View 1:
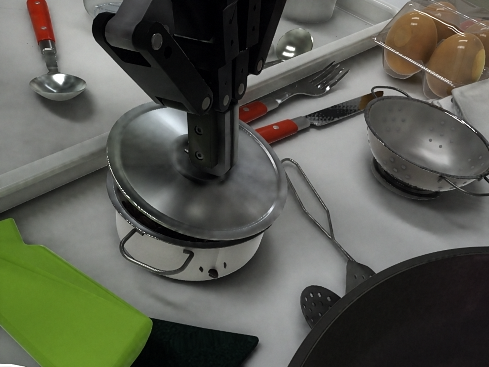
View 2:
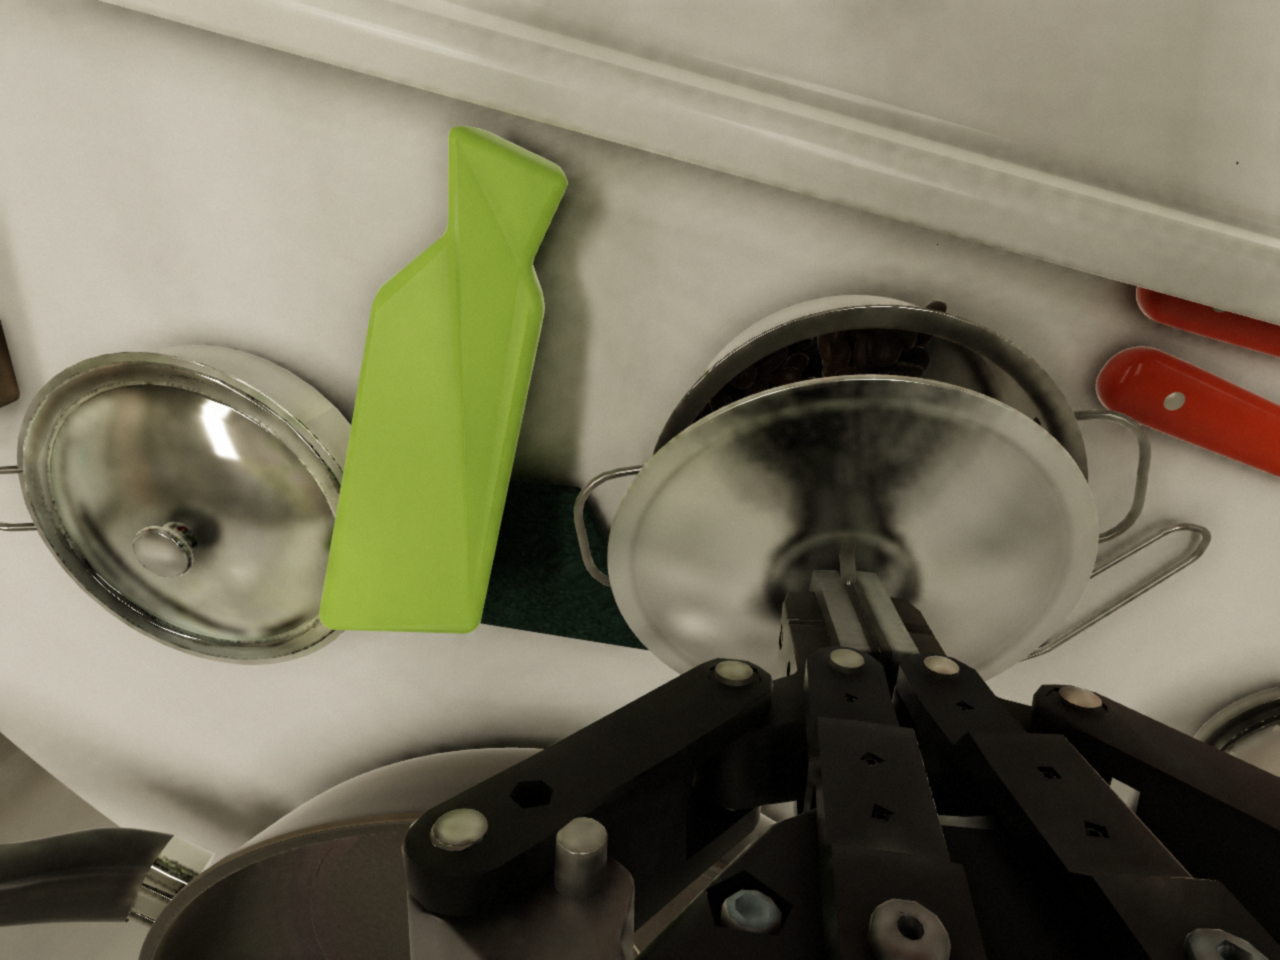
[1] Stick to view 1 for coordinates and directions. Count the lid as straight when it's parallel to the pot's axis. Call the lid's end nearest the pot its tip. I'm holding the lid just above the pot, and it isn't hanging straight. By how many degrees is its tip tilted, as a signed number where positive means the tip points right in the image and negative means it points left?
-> -11°
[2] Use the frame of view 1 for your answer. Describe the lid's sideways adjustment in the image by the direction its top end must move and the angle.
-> Left, 11°
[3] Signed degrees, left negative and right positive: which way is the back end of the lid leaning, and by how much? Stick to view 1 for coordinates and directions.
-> +11°
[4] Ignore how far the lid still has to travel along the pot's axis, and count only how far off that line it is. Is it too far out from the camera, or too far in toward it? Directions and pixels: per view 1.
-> Too far in toward the camera, 6.9 mm.
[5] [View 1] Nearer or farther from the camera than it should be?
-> nearer
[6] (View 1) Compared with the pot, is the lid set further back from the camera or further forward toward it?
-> Further forward
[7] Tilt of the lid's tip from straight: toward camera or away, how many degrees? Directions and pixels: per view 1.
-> Away, 5°
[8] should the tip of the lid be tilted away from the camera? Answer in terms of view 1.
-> no
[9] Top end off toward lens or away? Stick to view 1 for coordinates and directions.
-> toward
